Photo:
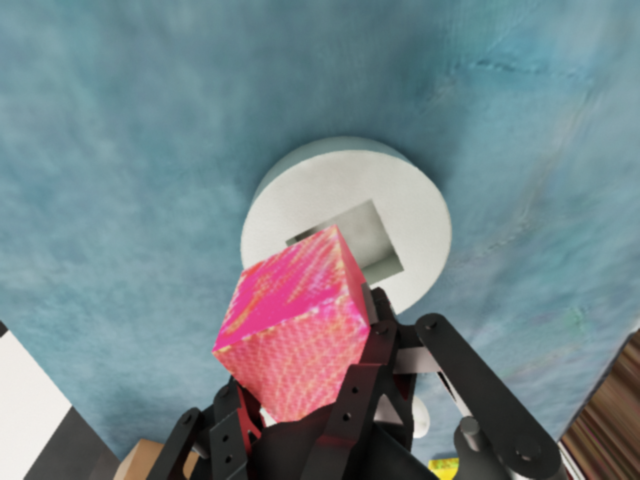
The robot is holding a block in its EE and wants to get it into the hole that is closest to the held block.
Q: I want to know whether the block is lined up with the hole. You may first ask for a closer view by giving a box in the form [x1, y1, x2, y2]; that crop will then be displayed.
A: [110, 100, 490, 480]
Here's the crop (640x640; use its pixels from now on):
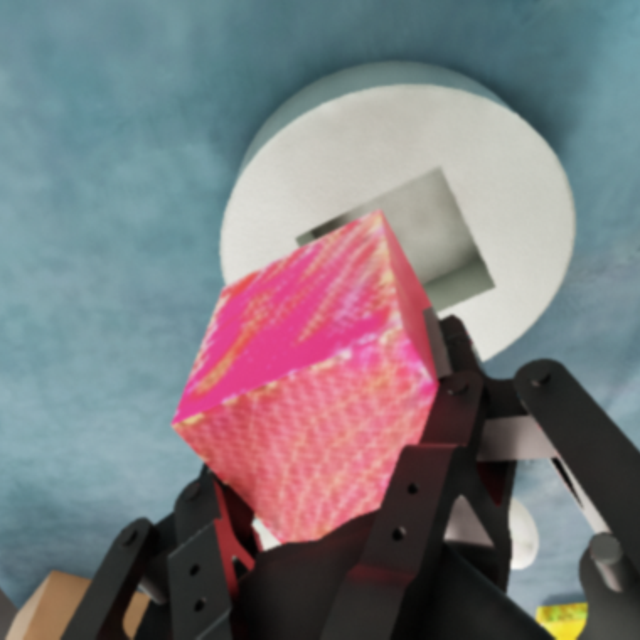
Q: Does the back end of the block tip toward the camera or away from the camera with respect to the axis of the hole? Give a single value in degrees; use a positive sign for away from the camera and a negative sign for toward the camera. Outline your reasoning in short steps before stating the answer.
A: If it were straight, the block would be seen about 40° from end-on
It's seen about 35° from end-on
Its back end leans 40 - 35 = 5° toward the camera, so its leading end points away from the camera
Answer: -5
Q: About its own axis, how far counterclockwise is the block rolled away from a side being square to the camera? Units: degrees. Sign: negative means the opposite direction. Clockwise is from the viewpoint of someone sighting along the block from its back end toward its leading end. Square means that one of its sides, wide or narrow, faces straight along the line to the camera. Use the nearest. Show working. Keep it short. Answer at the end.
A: Across its leading end, its midline runs from x=268, y=349 to x=419, y=279
Square to the camera, that would run from x=255, y=318 to x=427, y=313
So it's rolled about 27° counterclockwise
Answer: 27
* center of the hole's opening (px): x=399, y=263
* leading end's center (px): x=342, y=315
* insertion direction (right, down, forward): [-0.06, -0.51, 0.86]
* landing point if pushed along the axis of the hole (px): x=339, y=267
